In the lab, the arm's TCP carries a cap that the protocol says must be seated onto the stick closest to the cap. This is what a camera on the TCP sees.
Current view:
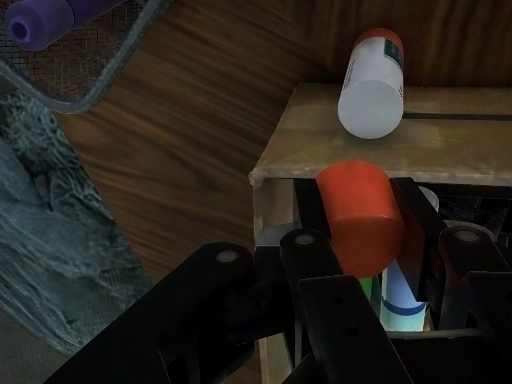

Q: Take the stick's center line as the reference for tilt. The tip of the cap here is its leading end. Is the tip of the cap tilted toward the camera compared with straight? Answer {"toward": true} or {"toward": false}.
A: {"toward": true}

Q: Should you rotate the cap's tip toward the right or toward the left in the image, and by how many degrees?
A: Toward the right, 13°

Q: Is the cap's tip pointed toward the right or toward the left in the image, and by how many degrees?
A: Toward the left, 13°

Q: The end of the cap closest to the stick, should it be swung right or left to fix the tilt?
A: It should be swung right.

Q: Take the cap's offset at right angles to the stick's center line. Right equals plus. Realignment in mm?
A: 2.8 mm

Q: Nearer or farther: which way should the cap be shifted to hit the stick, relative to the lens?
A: Nearer
